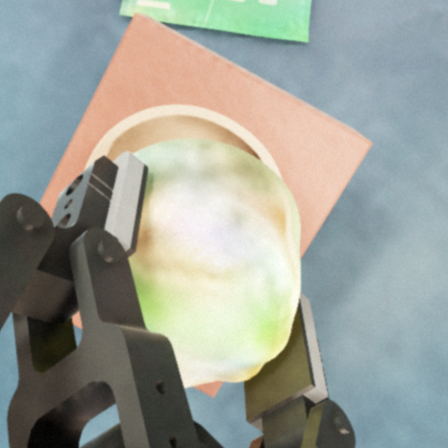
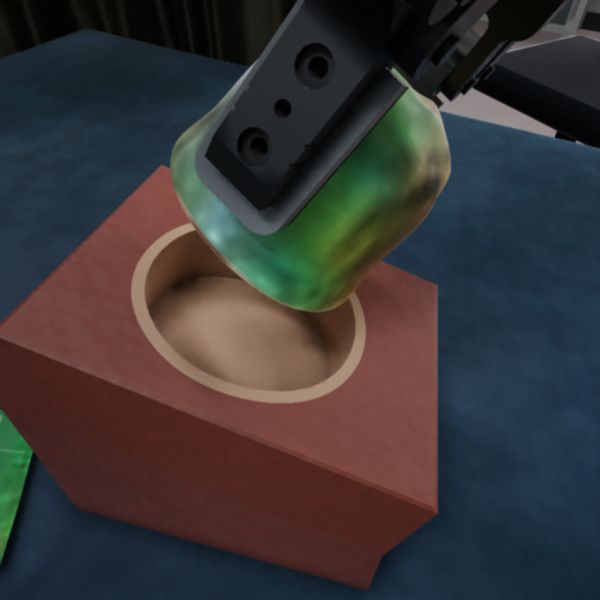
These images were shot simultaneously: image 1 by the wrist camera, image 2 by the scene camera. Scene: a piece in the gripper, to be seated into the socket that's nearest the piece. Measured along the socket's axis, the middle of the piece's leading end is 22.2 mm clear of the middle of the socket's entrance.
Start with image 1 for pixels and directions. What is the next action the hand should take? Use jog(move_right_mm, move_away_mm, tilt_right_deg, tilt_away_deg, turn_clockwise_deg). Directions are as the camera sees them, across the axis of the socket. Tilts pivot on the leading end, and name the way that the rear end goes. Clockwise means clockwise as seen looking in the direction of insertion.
jog(-5.7, 4.4, -1, -23, 0)
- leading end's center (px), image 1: (197, 215)
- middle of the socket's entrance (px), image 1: (181, 206)
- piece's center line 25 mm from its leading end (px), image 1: (191, 274)
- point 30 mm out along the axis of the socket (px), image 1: (175, 234)
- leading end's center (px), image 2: (262, 224)
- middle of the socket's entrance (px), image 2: (257, 297)
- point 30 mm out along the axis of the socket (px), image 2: (289, 218)
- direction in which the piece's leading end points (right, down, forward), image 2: [-0.67, 0.58, 0.46]
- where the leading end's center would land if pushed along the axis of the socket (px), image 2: (241, 281)
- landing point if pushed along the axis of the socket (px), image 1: (199, 196)
